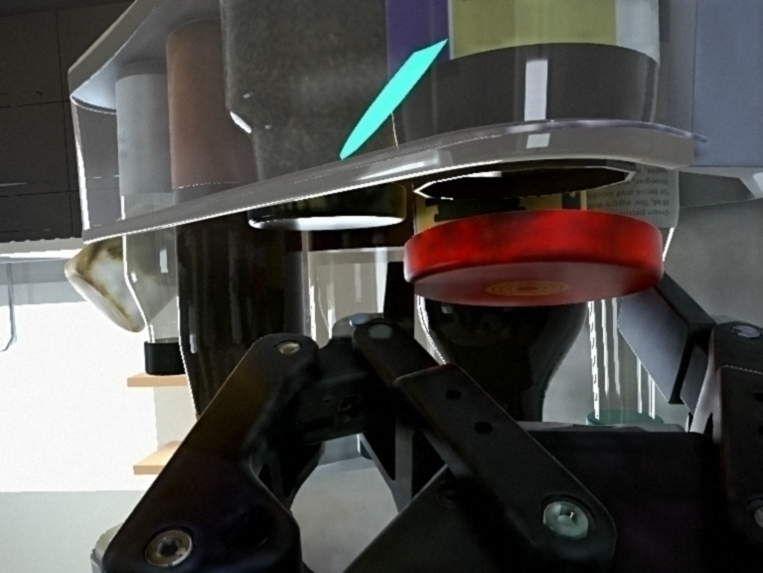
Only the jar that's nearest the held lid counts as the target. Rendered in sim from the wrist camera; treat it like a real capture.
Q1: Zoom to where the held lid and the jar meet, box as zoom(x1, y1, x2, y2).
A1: zoom(300, 80, 680, 460)
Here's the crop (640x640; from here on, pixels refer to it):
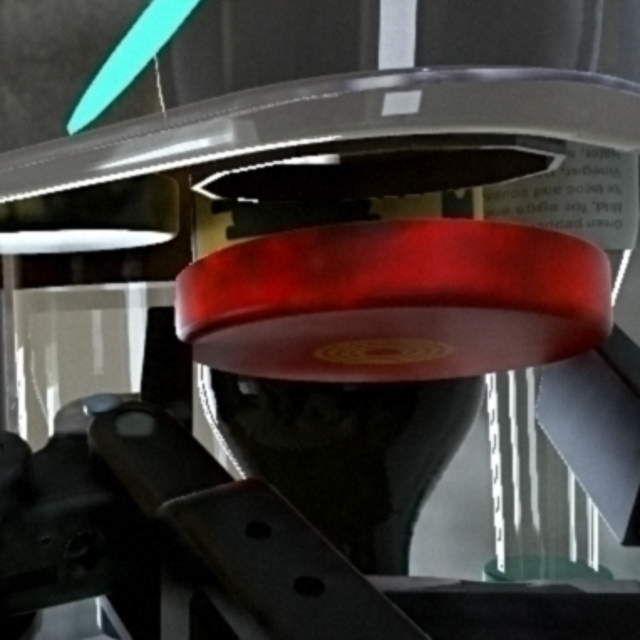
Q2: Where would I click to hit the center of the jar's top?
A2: (371, 181)
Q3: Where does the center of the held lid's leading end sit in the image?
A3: (380, 282)
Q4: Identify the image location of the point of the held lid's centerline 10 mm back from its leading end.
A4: (382, 345)
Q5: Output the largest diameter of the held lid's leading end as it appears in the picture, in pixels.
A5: 435 px
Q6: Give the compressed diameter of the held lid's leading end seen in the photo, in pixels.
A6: 107 px
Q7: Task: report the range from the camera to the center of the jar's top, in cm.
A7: 16.0 cm
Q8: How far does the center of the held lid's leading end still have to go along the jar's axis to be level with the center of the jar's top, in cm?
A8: 1.64 cm
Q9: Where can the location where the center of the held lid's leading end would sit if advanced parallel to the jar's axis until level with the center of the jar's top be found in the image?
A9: (376, 176)
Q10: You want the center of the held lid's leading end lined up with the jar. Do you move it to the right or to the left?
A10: Left
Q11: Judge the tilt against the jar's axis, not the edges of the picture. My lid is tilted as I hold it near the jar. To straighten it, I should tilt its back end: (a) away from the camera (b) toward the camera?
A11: a
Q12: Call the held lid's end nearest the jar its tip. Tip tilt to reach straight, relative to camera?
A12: 13° toward the camera.
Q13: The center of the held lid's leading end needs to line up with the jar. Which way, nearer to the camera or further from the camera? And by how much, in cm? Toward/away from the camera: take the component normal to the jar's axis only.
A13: Hard to tell from this view: somewhere between 0.30 cm nearer and 0.60 cm further. I'd look again from closer, or from another side.
